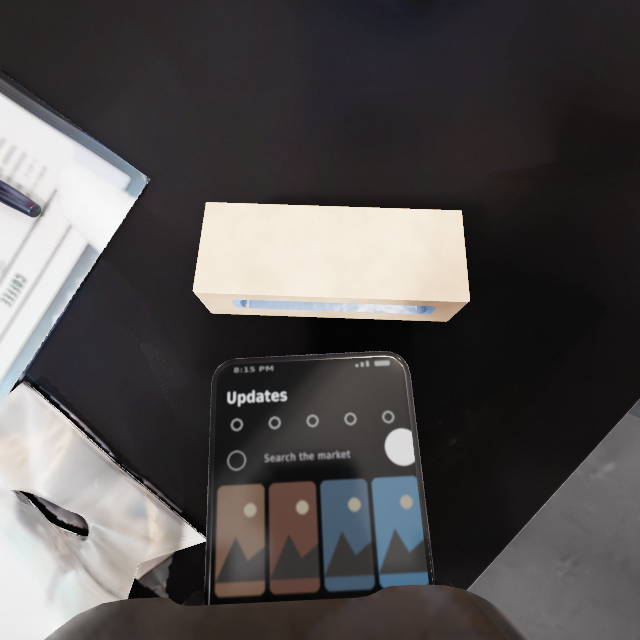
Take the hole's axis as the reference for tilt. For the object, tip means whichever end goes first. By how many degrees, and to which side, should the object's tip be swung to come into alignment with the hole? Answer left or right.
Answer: 4.9 degrees, right
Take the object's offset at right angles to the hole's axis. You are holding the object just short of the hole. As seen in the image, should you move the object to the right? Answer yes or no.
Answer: Yes
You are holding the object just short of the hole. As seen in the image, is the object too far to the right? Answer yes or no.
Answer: No
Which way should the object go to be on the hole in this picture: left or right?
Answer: right
